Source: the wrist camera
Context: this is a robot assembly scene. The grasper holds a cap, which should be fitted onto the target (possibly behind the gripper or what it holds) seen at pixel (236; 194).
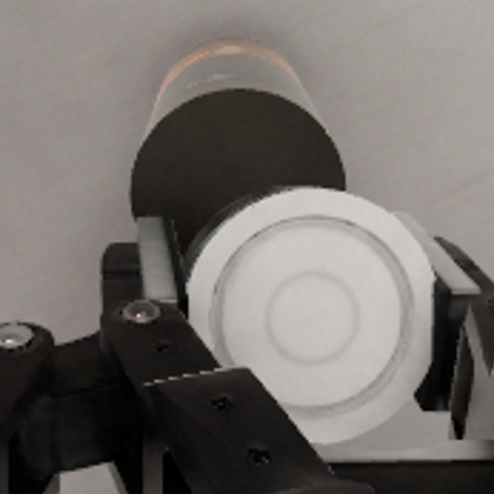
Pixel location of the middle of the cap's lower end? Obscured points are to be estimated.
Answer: (292, 304)
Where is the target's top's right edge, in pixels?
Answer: (346, 179)
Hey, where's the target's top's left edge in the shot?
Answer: (130, 209)
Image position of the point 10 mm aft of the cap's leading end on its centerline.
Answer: (307, 315)
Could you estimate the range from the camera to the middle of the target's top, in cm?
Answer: 16.7 cm
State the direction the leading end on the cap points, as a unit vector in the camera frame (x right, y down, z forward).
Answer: [-0.02, -0.07, 1.00]
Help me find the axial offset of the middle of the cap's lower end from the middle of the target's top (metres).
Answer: 0.0200 m
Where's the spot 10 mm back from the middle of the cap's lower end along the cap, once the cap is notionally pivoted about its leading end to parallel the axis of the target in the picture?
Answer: (297, 329)
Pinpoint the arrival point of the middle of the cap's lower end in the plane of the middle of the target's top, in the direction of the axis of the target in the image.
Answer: (283, 262)
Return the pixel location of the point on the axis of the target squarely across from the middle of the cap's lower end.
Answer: (238, 229)
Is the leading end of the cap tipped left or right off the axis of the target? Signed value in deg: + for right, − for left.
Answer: -11.1
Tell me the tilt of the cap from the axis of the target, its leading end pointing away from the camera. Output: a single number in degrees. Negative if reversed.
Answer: 12.4
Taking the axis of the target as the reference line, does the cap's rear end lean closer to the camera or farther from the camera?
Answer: Closer
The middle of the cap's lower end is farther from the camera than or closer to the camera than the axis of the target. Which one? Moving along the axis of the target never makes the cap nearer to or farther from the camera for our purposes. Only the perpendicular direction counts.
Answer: Farther
